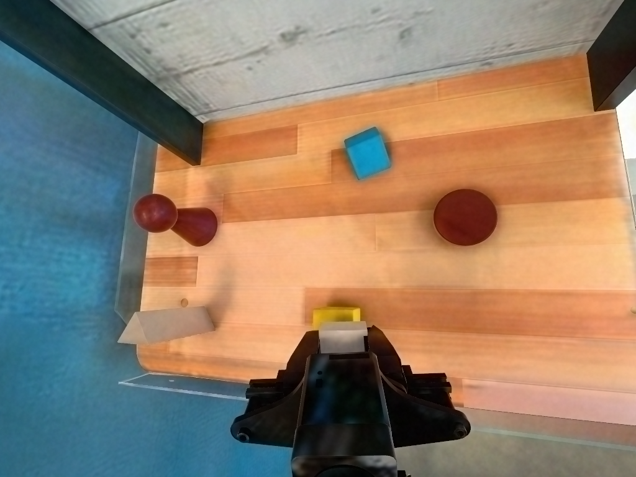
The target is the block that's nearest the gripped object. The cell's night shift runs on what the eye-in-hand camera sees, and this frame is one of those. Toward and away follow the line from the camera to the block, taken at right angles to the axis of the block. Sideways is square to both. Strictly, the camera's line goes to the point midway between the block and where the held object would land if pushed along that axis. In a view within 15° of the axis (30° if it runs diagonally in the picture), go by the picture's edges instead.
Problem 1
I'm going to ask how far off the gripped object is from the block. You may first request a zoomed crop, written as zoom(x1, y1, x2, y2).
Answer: zoom(300, 290, 420, 410)
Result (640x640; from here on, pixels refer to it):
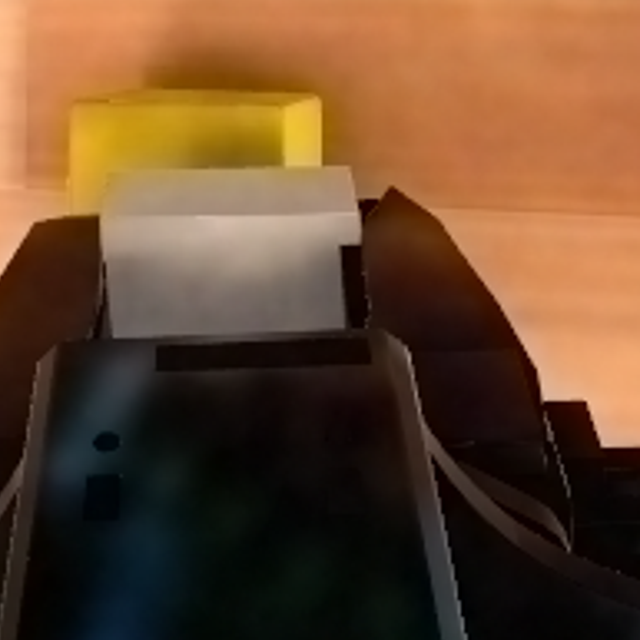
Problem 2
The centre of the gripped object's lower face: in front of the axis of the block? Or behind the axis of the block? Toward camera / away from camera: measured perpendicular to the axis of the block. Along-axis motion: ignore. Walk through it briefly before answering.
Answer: Leading end at (232, 283), block at (173, 217)
Gap along the axis ≈ 12.0 mm
Pushed straight on, it lands at (253, 268)
Its miss has a component of 45.3 px toward the viewer
Scale that way ≈ 7.52 px/mm
Offset = 45.3 / 7.52 = 6.0 mm
Answer: In front
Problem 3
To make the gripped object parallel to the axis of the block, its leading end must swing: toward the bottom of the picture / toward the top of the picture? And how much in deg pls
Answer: Down, 20 degrees
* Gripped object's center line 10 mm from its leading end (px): (233, 322)
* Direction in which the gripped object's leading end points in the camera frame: [0.07, -0.10, 0.99]
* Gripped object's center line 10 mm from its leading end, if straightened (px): (213, 297)
